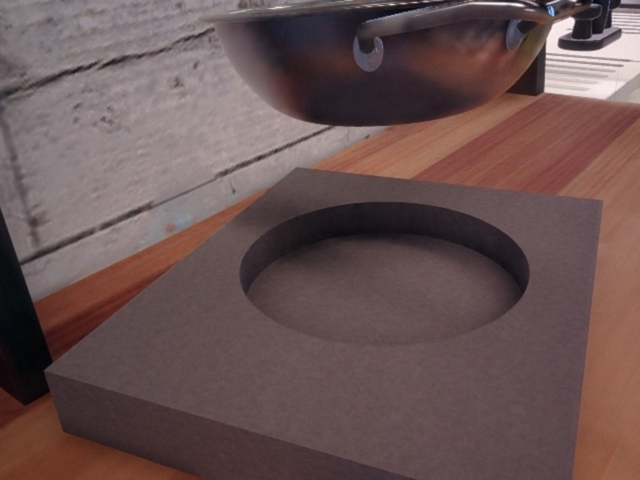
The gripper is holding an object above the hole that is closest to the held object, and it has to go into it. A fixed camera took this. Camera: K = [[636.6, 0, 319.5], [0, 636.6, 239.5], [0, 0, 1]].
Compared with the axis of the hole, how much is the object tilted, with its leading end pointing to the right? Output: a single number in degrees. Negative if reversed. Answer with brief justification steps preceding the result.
Leading end at (387, 111)
20 mm back along its center line: (383, 36)
If it were straight, that would be at (386, 37)
The difference has a component of 3.2 px to the left
At about 3.76 px/mm, that's 3.2 / 3.76 = 0.9 mm
Its top leans asin(0.9 / 20) = 3° that way, so its leading end points to the right
=> +3
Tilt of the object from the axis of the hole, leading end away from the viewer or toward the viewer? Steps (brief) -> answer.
If it were straight, the object would be seen about 74° from end-on
It's seen about 80° from end-on
Its top leans 80 - 74 = 6° away from the viewer, so its leading end points toward the viewer
=> toward
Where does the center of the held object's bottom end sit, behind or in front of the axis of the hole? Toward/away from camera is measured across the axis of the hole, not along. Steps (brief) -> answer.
Leading end at (387, 111), hole at (381, 259)
Gap along the axis ≈ 36.5 mm
Pushed straight in, it lands at (387, 227)
Its miss has a component of 31.7 px away from the viewer
Scale that way ≈ 1.59 px/mm
Offset = 31.7 / 1.59 = 19.9 mm
=> behind
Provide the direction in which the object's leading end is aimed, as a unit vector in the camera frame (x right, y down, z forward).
[0.09, 0.93, 0.36]
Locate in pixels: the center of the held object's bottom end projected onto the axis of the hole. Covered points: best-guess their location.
(379, 133)
